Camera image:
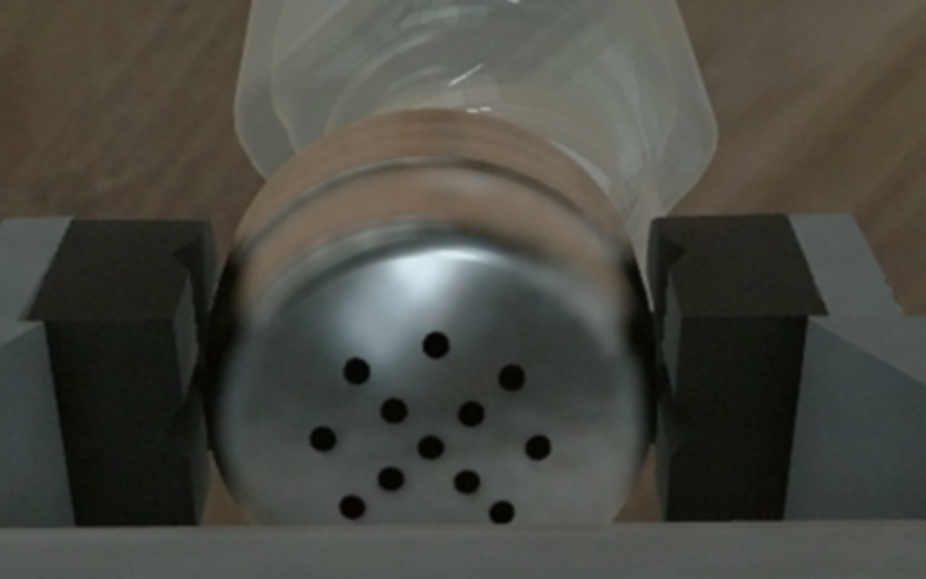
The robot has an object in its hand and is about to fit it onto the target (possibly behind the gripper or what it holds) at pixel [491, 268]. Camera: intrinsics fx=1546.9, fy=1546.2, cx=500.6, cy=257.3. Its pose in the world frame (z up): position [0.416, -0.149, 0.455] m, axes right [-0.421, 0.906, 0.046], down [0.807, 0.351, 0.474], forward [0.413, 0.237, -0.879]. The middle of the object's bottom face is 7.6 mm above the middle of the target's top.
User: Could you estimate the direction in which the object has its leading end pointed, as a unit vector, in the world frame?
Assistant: [0.10, 0.06, -0.99]

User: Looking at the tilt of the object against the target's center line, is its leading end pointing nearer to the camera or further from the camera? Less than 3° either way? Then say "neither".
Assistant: Further

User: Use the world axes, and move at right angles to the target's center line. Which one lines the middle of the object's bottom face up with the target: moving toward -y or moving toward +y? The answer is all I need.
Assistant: +y

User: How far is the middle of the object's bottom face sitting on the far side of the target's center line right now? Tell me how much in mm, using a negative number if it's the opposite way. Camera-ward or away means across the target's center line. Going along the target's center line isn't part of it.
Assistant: -0.7

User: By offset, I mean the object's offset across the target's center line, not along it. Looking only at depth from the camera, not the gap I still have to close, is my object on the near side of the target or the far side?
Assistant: It's on the near side.

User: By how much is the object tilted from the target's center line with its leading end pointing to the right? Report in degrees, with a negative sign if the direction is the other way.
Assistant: 0

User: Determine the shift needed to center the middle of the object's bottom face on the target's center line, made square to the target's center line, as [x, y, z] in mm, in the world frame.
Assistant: [-1.5, 4.6, 0.0]
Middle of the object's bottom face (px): (432, 310)
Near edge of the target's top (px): (484, 98)
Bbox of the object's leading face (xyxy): [223, 108, 641, 492]
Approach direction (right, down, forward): [-0.05, -0.47, 0.88]
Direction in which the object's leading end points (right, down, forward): [-0.03, -0.37, 0.93]
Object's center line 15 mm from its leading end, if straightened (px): (434, 418)
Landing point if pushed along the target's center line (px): (432, 263)
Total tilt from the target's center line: 7°
